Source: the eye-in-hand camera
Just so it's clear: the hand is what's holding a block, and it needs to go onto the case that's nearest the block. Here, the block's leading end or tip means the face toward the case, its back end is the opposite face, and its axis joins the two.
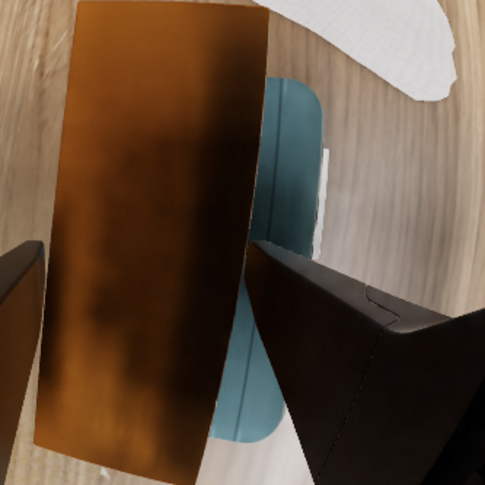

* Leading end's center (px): (175, 233)
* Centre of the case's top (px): (179, 251)
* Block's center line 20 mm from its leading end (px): (161, 243)
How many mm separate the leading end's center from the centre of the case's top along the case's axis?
Hard to tell from nearly end-on: about 8 to 23 mm. A look from the side would settle it.
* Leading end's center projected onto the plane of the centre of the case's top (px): (182, 234)
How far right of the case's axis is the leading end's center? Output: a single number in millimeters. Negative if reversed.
0.8
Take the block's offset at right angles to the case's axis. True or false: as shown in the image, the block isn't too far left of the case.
True
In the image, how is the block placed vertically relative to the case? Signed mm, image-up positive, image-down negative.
+5.0 mm
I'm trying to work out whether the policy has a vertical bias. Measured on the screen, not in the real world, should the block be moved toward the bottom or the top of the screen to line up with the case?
Bottom
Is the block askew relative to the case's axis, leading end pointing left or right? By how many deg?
1 degree left
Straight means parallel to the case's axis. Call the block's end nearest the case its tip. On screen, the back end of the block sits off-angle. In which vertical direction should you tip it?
Up
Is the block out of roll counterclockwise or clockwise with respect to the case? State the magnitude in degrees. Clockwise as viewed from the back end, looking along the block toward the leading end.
1 degree clockwise
